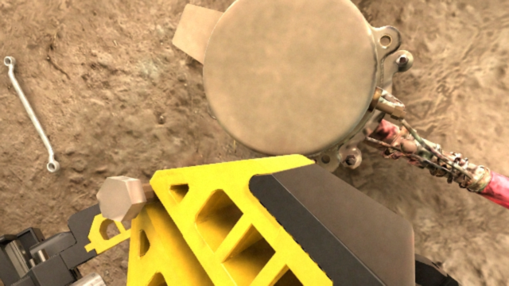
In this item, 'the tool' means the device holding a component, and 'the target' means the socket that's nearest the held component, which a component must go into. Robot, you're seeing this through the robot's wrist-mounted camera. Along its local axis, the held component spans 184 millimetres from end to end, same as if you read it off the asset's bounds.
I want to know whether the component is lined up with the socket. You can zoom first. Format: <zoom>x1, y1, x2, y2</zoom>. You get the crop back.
<zoom>270, 110, 370, 210</zoom>
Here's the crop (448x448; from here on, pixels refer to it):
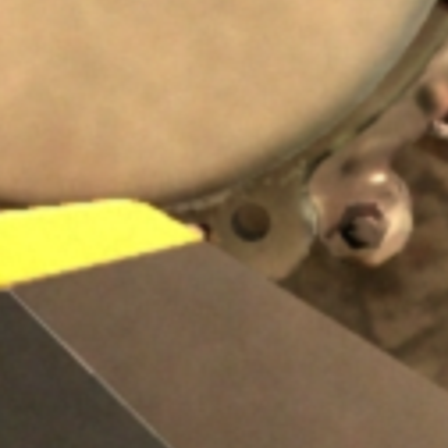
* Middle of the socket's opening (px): [251, 222]
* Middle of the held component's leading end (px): [202, 241]
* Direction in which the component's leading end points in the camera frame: [0.40, 0.01, 0.92]

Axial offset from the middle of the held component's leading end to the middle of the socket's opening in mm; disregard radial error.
Hard to tell from nearly end-on: roughly 0 to 12 mm. A look from the side would help.
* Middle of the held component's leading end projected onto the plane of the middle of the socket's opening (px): [205, 237]

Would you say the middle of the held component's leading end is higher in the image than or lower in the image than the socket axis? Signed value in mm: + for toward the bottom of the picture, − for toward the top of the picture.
3

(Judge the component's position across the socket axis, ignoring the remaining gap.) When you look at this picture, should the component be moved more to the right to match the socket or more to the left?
right
